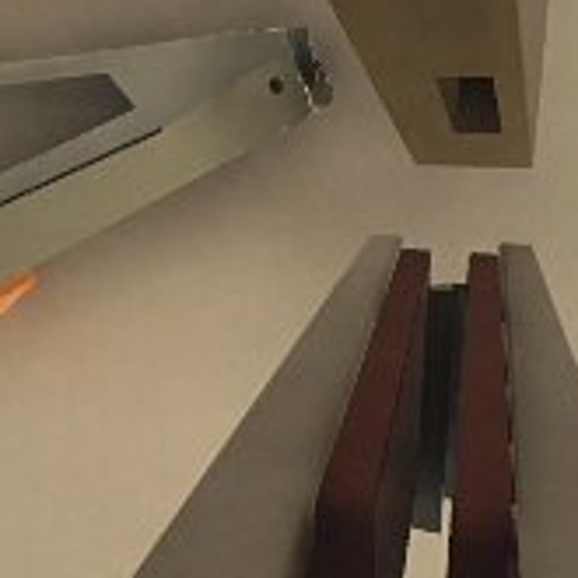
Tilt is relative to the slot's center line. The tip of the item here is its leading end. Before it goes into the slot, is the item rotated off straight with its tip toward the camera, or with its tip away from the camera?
It's rotated with its tip toward the camera.
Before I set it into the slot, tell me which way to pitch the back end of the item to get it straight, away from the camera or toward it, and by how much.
Toward the camera by 15.8°
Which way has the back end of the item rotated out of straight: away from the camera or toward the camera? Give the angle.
Away from the camera, 15.8°
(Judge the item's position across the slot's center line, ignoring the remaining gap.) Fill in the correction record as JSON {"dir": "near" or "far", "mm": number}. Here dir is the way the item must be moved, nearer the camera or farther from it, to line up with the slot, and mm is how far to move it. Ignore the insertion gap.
{"dir": "near", "mm": 4.2}
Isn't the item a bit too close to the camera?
No
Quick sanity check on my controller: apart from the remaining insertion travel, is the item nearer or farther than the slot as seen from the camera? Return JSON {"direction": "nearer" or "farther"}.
{"direction": "farther"}
